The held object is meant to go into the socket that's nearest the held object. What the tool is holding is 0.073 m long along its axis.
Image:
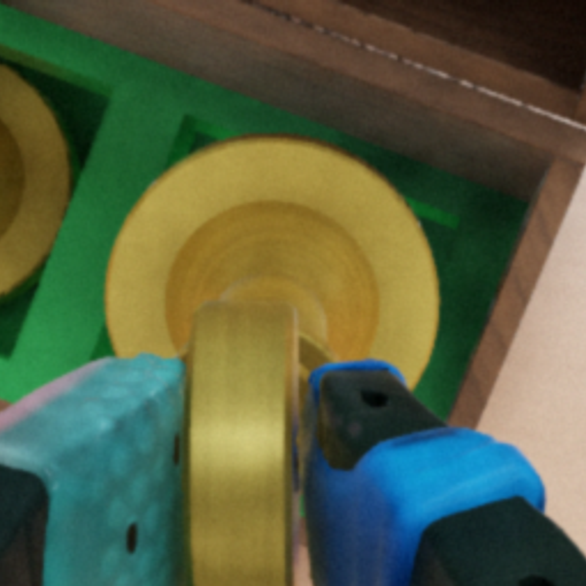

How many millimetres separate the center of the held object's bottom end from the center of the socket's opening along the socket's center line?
Can't tell exactly from nearly end-on: probably 14 to 35 mm. A side view would help.
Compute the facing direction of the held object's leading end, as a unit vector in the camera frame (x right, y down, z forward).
[-0.02, -0.33, 0.95]
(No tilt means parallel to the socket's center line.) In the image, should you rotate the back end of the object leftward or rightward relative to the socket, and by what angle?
Leftward, 3°
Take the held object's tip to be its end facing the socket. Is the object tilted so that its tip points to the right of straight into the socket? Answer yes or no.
no
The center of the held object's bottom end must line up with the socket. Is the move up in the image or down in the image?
Up
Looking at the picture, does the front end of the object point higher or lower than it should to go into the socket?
higher
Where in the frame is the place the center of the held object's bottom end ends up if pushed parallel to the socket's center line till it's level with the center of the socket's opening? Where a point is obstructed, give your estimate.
(294, 315)
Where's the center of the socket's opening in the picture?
(268, 303)
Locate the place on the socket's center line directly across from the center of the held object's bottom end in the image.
(244, 281)
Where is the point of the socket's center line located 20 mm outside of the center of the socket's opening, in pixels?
(253, 289)
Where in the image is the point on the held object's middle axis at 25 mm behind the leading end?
(265, 352)
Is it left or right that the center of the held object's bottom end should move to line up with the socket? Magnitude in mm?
3.7 mm left
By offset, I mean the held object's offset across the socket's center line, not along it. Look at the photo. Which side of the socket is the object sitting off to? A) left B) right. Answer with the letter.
B
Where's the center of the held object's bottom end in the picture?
(274, 295)
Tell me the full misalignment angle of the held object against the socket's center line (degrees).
20
